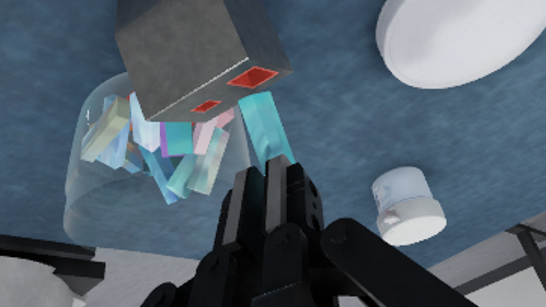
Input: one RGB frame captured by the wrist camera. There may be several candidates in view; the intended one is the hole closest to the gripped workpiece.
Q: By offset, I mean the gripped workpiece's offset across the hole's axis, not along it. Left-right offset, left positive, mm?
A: 2.8 mm
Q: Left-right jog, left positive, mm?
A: -2.8 mm
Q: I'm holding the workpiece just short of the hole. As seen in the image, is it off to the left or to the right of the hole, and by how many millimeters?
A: To the left, 2.8 mm
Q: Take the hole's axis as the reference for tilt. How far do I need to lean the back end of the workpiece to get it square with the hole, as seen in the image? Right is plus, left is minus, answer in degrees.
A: 4°
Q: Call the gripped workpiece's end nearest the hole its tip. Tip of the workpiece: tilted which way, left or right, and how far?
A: 4° to the right
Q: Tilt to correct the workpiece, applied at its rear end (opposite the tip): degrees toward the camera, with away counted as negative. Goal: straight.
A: 11°
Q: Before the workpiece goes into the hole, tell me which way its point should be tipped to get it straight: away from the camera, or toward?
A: Away
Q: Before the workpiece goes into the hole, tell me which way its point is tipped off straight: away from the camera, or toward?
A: Toward
